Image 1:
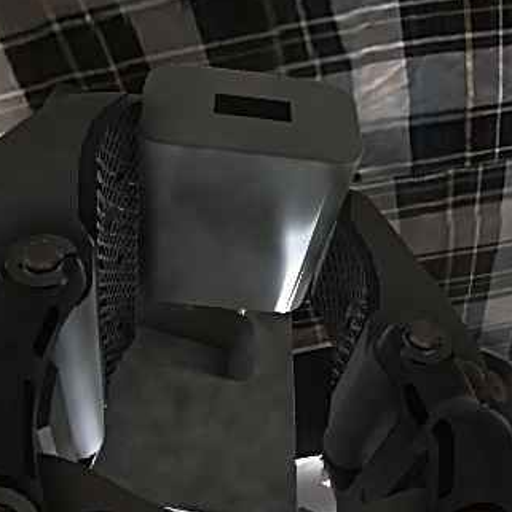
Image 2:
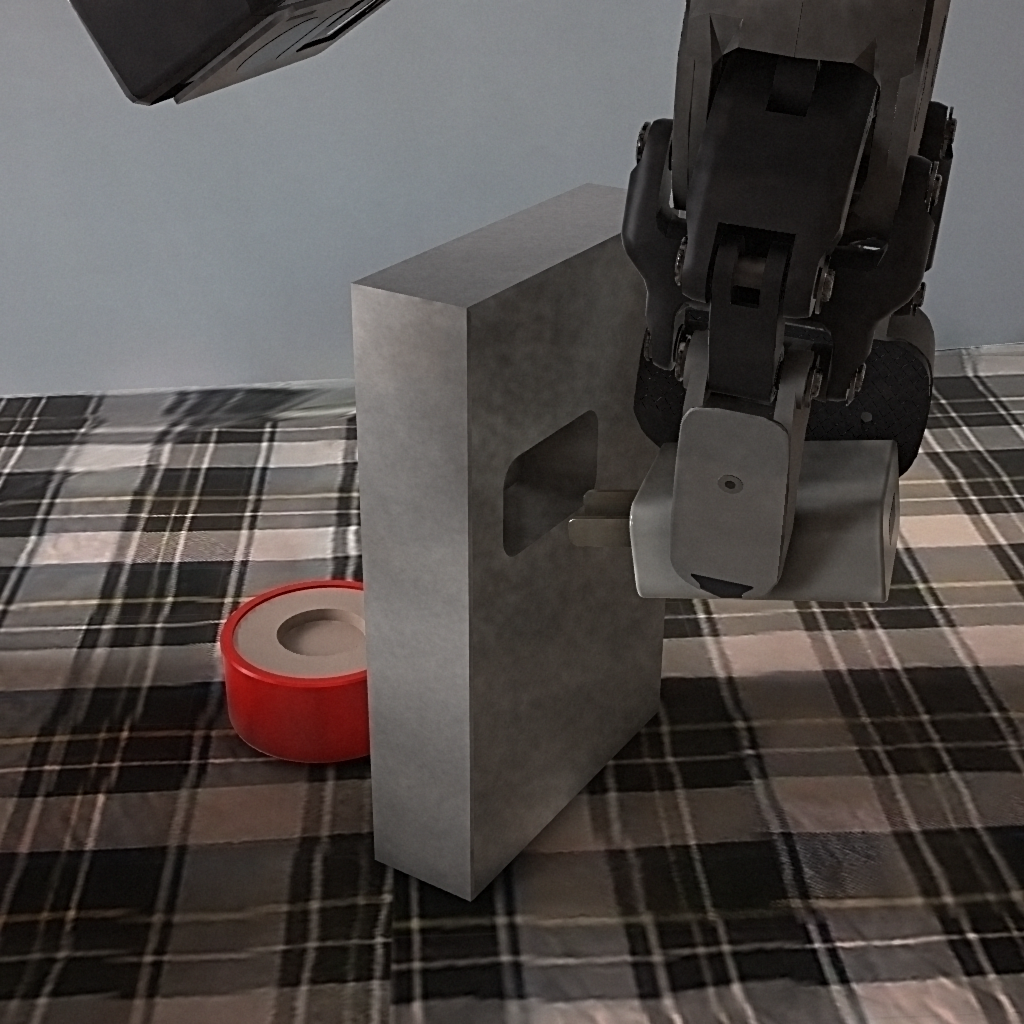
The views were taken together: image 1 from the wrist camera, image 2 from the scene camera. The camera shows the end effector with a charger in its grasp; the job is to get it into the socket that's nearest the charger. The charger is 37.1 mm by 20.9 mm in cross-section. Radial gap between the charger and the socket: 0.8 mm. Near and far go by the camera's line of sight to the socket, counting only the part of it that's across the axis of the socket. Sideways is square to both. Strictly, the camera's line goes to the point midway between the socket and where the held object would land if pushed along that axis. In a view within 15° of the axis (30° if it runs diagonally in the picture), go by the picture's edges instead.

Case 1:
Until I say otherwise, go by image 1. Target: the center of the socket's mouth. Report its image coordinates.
(185, 330)

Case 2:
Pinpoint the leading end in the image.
(215, 303)

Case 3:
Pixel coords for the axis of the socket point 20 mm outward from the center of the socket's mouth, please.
(213, 284)

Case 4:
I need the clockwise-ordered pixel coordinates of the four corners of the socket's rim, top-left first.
(120, 276), (255, 316), (254, 385), (105, 346)

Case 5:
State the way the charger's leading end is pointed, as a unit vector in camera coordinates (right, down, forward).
[-0.12, 0.62, 0.77]

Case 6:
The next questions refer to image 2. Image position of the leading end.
(577, 517)

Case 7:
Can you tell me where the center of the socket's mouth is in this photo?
(552, 481)

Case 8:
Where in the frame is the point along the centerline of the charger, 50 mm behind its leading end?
(820, 518)

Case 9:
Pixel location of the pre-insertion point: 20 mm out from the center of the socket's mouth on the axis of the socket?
(635, 504)

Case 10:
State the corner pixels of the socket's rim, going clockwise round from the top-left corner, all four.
(503, 465), (599, 403), (595, 496), (502, 565)

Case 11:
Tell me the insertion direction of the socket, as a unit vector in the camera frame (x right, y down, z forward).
[-0.84, -0.24, 0.48]

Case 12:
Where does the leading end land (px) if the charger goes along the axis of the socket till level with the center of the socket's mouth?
(540, 507)

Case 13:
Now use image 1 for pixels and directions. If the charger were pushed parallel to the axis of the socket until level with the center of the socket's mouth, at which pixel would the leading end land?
(203, 322)

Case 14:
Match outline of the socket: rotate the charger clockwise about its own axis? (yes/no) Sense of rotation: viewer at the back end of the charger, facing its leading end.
yes

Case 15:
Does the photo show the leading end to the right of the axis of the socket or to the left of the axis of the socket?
right

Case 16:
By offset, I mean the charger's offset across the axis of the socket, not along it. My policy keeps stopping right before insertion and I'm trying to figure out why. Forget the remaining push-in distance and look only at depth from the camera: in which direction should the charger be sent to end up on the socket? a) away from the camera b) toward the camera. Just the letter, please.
b

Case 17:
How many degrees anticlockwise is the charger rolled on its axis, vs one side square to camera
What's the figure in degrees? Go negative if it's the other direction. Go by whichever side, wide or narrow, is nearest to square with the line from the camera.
6.0

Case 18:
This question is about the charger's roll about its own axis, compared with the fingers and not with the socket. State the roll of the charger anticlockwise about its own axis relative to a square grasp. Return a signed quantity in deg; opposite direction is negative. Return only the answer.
1.2

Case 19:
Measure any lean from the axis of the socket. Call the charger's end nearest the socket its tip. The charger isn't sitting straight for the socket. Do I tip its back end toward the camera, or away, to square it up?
Away

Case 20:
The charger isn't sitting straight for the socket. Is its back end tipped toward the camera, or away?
Toward

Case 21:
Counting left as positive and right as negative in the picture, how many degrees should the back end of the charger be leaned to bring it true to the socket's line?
-11.2°

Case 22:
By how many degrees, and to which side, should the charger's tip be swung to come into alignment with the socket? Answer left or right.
11.2 degrees, left

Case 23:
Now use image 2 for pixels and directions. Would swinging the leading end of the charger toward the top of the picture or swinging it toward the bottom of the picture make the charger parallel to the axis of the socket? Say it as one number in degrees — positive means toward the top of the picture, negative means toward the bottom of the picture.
14.9

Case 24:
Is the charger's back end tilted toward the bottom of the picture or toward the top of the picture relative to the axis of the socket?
up
